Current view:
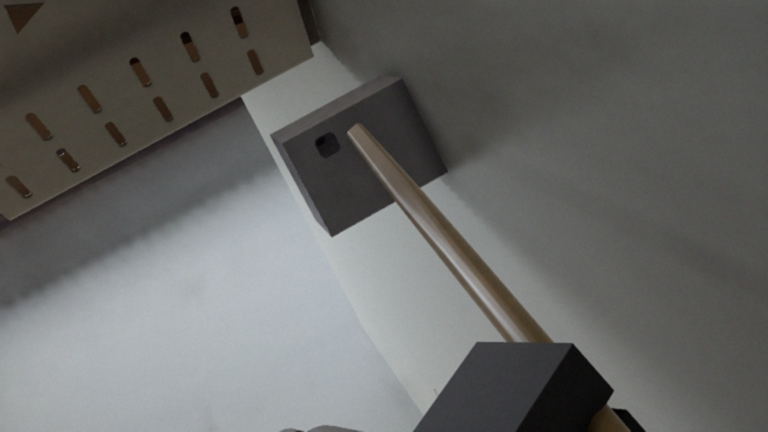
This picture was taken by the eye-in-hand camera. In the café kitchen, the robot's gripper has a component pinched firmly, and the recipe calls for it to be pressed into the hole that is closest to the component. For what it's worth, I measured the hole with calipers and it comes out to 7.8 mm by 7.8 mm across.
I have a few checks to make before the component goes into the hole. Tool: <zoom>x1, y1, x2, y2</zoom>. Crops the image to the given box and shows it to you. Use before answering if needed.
<zoom>300, 70, 400, 170</zoom>
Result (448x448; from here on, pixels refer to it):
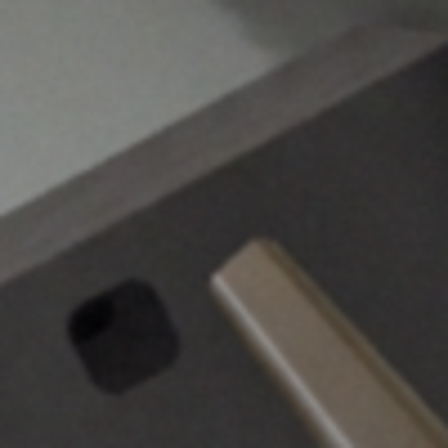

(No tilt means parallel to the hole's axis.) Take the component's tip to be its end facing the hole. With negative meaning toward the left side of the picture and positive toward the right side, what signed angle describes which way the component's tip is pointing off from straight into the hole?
+4.8°

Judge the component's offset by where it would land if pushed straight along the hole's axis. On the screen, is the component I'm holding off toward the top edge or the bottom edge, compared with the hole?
top

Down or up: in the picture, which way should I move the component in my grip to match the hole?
down

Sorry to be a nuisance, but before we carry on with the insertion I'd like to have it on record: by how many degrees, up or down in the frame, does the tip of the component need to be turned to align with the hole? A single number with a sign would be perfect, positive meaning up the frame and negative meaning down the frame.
-3.9°

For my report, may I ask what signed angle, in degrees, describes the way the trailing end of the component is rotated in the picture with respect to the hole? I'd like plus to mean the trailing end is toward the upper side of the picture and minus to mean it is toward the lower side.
-3.9°

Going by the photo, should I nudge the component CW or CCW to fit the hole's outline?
Nudge it 16.5° CW.

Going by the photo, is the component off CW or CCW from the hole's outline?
It's off 16.5° CCW.

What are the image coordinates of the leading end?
(259, 287)

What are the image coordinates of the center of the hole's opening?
(124, 336)

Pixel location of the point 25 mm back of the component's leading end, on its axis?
(308, 346)

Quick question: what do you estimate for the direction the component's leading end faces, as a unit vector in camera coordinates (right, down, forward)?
[-0.16, -0.24, 0.96]

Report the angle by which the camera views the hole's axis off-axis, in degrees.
12.0°

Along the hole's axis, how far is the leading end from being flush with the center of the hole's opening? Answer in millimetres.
Unclear from nearly end-on: probably 11 to 44 mm. A look from the side would settle it.

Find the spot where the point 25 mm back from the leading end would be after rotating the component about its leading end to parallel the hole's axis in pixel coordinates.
(339, 320)

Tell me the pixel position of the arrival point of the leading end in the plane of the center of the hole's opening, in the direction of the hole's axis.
(190, 259)
